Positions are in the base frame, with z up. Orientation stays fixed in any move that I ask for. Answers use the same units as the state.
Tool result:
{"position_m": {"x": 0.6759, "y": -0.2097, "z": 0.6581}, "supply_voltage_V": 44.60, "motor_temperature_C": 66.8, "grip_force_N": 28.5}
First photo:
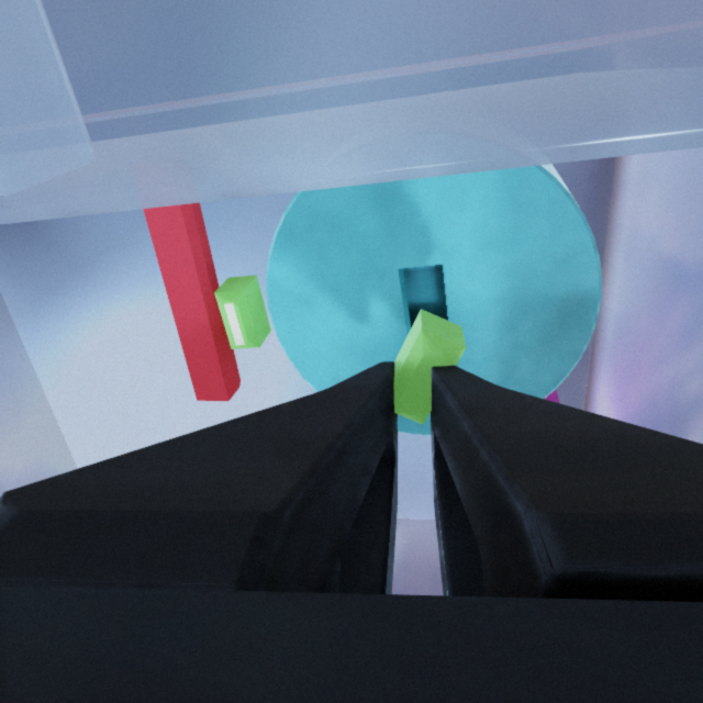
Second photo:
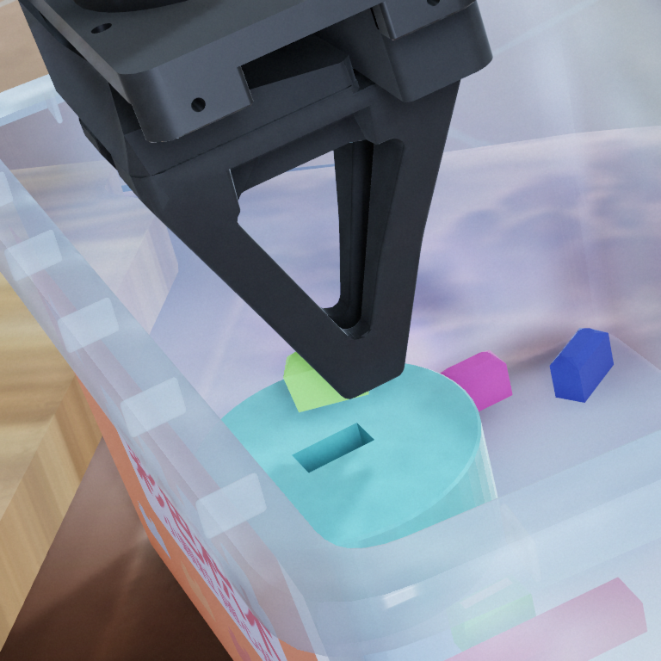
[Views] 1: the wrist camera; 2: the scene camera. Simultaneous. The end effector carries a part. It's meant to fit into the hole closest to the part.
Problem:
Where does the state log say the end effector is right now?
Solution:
{"x": 0.6759, "y": -0.2097, "z": 0.6581}
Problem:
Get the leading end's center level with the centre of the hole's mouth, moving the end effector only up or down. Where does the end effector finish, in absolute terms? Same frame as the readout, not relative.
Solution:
{"x": 0.6759, "y": -0.2097, "z": 0.6449}
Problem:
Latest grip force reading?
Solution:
28.5 N
